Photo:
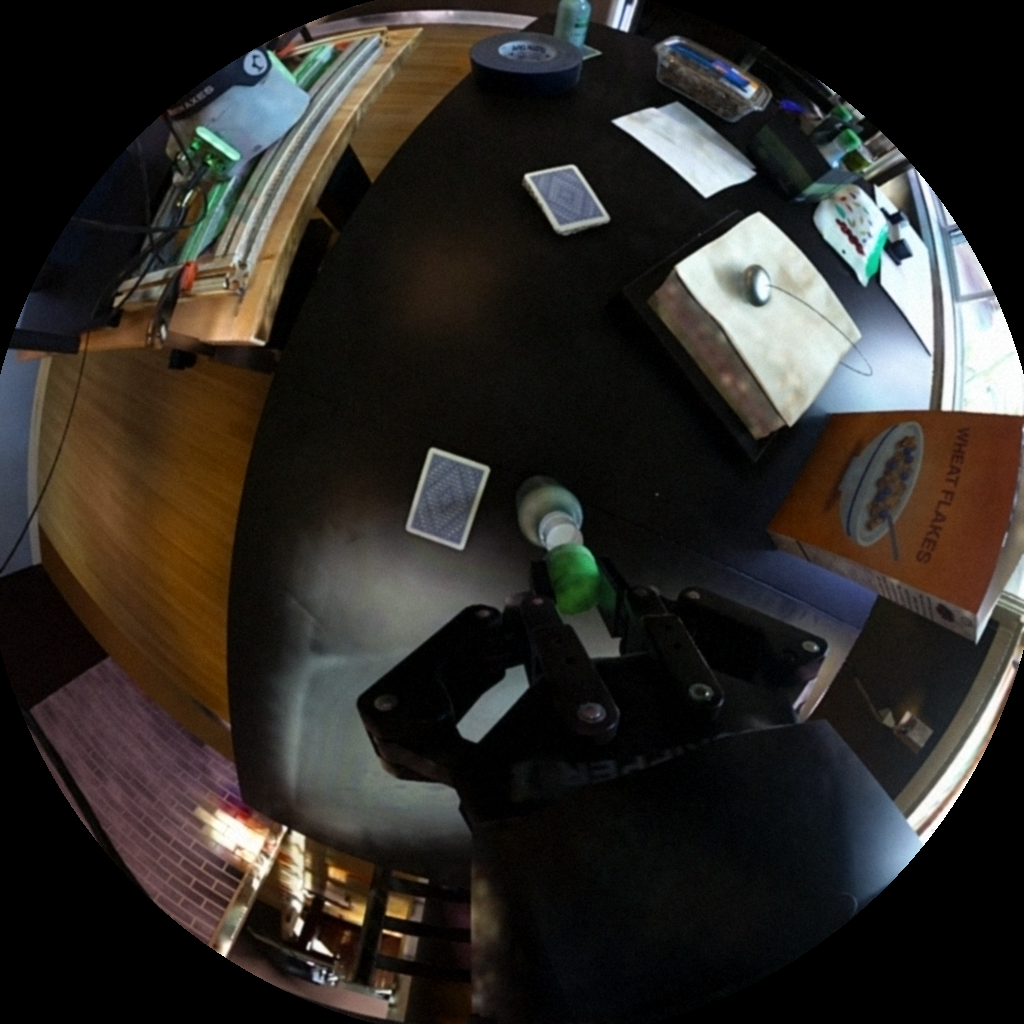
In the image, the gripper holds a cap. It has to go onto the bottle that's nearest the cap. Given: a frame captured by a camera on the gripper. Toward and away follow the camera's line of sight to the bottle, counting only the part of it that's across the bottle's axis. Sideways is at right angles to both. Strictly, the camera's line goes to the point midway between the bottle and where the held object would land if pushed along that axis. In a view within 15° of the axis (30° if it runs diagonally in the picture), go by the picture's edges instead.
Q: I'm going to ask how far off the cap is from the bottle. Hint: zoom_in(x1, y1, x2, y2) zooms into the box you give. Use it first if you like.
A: zoom_in(500, 500, 630, 630)
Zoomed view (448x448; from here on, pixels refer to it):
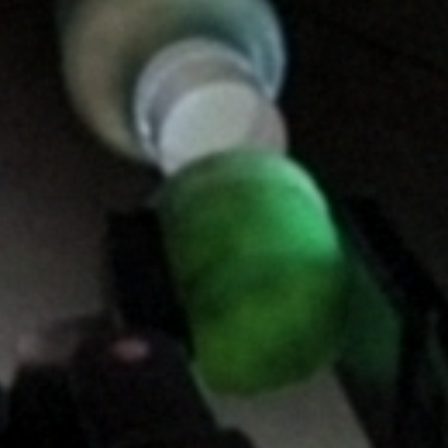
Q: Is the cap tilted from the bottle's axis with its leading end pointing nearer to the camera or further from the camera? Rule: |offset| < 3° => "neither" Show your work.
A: Leading end at (231, 223)
20 mm back along its center line: (258, 315)
If it were straight, that would be at (256, 274)
The difference has a component of 40.3 px further from the camera
At about 7.28 px/mm, that's 40.3 / 7.28 = 5.5 mm
Its back end leans asin(5.5 / 20) = 16° that way, so its leading end points nearer to the camera
=> nearer
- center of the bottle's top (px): (222, 145)
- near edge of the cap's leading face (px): (193, 157)
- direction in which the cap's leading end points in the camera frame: [-0.05, -0.46, 0.89]
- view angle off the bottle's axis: 17°
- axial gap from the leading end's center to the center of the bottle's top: 30.3 mm
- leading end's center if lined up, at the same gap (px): (255, 202)
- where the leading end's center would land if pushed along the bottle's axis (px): (203, 163)
